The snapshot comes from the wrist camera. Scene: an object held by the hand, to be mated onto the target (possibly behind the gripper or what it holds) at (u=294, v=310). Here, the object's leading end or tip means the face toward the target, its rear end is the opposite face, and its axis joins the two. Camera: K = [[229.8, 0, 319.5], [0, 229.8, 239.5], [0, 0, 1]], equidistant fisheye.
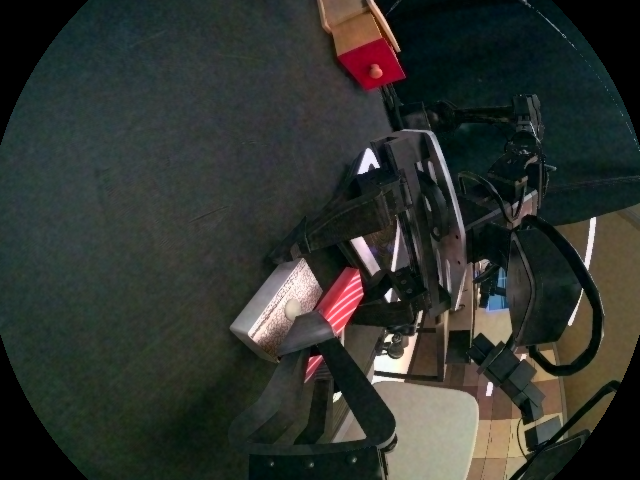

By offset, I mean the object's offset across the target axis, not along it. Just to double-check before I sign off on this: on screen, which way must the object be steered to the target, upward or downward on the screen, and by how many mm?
Upward, 4.3 mm

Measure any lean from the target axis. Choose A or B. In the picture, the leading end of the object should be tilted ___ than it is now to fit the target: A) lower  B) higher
A

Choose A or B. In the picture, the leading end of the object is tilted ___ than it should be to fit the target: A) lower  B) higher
B

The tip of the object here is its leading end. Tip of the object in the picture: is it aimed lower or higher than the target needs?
higher
